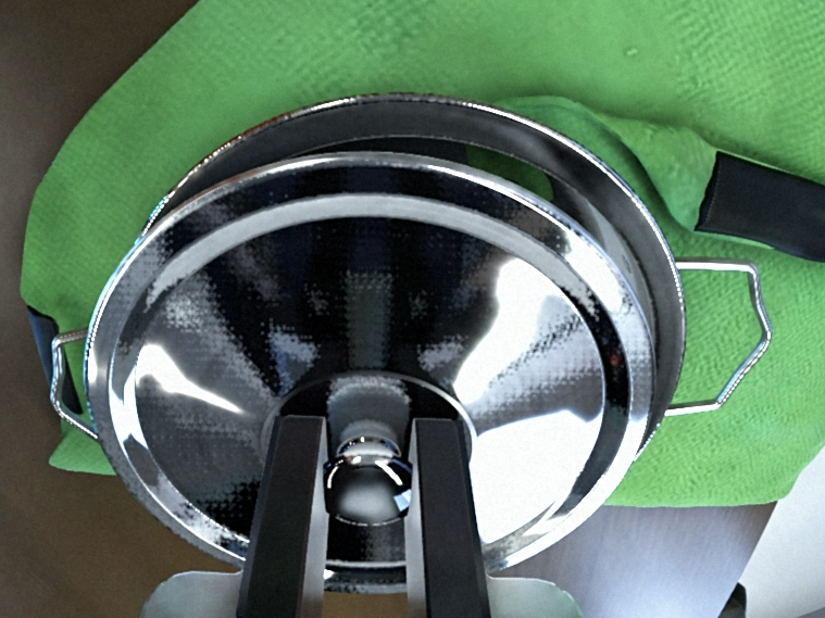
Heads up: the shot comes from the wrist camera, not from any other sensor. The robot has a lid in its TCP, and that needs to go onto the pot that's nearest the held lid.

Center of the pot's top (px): (403, 403)
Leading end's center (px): (368, 439)
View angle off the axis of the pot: 42 deg
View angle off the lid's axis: 46 deg
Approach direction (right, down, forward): [-0.06, -0.60, 0.79]
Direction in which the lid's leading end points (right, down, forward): [-0.06, -0.61, 0.79]
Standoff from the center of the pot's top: 4 mm
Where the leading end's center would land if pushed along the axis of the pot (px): (369, 424)
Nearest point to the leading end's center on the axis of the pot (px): (404, 418)
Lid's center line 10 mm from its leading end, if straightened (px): (368, 484)

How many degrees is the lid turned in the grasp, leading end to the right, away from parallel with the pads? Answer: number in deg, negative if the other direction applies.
-1

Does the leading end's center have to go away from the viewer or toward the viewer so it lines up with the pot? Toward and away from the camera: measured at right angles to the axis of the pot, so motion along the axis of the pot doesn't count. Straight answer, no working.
Toward

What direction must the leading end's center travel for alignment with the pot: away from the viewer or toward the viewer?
Toward

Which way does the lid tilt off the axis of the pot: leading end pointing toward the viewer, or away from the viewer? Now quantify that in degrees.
0 deg

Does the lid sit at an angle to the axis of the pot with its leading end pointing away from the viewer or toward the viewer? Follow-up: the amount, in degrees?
0 deg
